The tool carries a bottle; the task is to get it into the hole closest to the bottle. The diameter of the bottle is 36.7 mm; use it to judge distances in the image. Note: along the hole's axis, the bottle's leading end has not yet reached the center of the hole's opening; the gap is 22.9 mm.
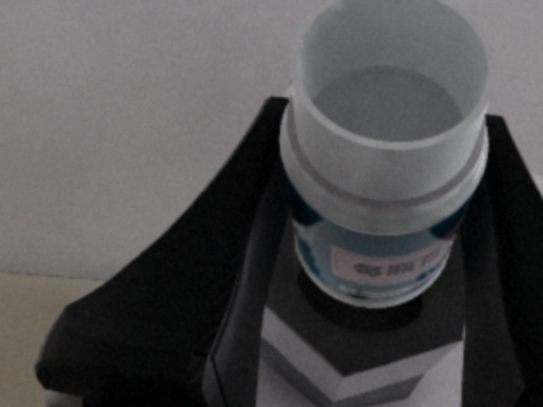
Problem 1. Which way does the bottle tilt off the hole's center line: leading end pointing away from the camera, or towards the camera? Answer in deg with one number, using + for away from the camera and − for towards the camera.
-1
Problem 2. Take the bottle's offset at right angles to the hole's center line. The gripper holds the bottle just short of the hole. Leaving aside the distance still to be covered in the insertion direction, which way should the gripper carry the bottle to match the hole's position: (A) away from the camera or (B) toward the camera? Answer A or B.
A
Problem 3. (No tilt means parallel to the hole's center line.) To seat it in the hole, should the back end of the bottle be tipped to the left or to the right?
right
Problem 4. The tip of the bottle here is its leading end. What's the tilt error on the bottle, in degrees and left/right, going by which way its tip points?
3° right
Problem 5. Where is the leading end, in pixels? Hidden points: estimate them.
[372, 236]
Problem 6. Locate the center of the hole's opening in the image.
[370, 258]
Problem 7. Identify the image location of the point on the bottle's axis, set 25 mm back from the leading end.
[378, 189]
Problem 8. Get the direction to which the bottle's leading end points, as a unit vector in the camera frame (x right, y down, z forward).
[-0.05, 0.54, 0.84]
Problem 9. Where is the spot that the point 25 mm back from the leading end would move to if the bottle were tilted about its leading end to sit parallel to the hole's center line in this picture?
[385, 192]
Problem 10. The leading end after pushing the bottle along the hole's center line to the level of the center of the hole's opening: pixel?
[364, 265]
